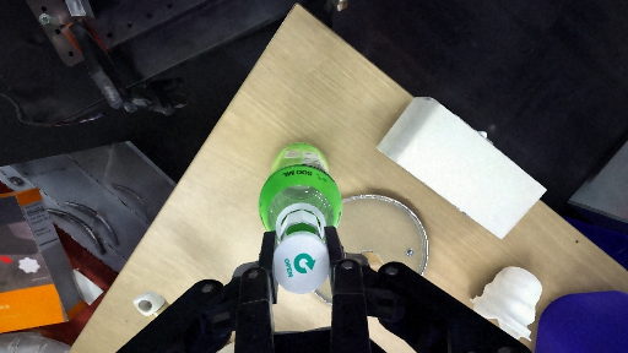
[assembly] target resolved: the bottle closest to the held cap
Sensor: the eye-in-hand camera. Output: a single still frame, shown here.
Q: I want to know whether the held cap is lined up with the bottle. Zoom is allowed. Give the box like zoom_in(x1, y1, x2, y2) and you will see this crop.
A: zoom_in(230, 170, 360, 300)
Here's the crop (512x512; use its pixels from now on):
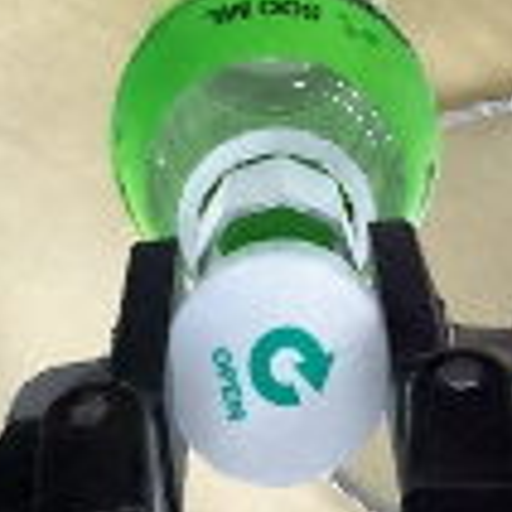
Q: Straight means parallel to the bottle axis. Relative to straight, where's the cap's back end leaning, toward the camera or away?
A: It's leaning toward the camera.
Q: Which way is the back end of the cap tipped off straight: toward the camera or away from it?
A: The back end is tipped toward the camera.
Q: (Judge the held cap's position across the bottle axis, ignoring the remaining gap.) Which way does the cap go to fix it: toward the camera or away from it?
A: Toward the camera, 6.9 mm.
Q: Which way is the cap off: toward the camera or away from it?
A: Away from the camera, 6.9 mm.
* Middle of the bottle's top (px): (278,272)
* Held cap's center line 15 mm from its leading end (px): (279,360)
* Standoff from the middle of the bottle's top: 8.9 mm
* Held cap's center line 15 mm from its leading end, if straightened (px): (282,399)
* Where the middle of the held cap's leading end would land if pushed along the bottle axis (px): (281,314)
